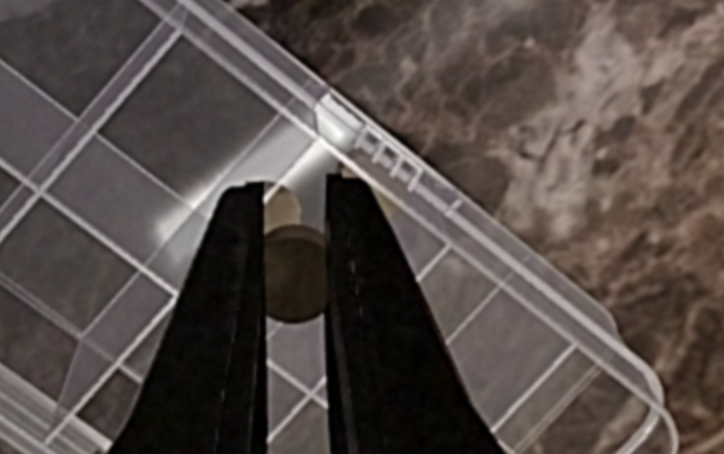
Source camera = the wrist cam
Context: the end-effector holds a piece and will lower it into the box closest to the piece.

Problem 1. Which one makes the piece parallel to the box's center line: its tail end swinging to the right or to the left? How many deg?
0 degrees

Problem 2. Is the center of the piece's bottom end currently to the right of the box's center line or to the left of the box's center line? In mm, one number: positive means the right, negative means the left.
-3

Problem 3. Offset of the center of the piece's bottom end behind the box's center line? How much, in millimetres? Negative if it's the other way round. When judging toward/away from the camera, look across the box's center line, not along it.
-6

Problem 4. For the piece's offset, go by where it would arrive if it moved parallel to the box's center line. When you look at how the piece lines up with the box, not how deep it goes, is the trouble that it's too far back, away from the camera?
No

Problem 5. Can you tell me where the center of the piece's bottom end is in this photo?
(293, 258)

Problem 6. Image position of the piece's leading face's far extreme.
(295, 299)

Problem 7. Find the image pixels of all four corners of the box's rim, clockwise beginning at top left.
(319, 142), (447, 243), (310, 390), (182, 295)

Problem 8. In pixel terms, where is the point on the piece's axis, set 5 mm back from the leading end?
(294, 285)

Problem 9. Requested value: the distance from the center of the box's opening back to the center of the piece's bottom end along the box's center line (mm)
6 mm

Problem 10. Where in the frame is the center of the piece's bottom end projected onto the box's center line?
(316, 299)

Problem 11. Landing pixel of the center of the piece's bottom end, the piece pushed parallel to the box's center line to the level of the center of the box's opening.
(293, 230)
